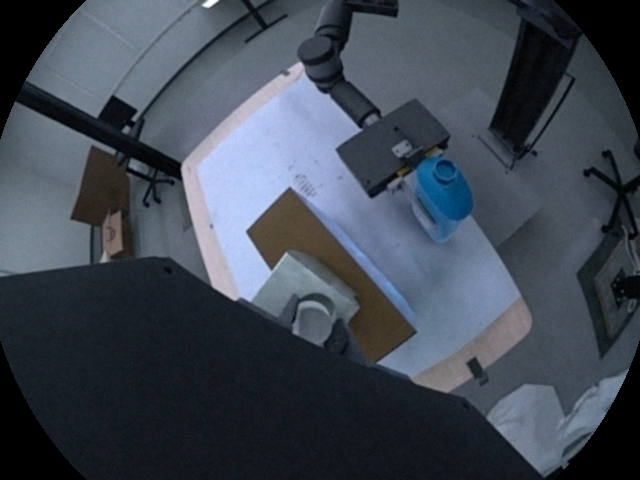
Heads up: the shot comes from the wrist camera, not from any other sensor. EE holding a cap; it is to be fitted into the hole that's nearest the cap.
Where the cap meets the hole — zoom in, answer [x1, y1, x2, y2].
[260, 280, 360, 380]
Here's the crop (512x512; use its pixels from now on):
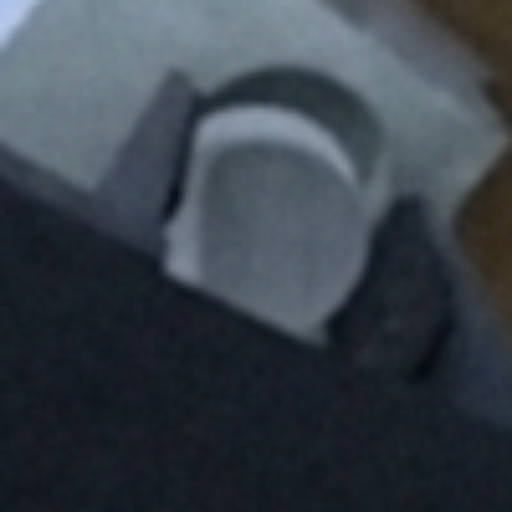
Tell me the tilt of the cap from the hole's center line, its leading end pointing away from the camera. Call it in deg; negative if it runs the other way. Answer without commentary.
0
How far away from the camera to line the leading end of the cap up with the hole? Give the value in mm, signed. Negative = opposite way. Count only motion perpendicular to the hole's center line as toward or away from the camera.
-2.9
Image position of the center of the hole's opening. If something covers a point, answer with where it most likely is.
(283, 168)
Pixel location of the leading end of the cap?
(256, 202)
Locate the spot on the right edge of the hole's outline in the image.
(391, 164)
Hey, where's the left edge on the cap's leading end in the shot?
(156, 203)
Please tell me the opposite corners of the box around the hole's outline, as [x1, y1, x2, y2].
[175, 66, 390, 265]
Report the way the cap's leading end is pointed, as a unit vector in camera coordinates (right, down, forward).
[-0.03, -0.02, 1.00]
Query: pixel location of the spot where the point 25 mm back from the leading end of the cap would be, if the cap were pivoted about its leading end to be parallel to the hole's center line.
(256, 266)
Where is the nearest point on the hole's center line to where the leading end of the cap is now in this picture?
(284, 184)
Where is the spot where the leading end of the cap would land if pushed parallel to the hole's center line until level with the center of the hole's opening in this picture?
(256, 186)
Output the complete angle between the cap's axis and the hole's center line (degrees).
1°
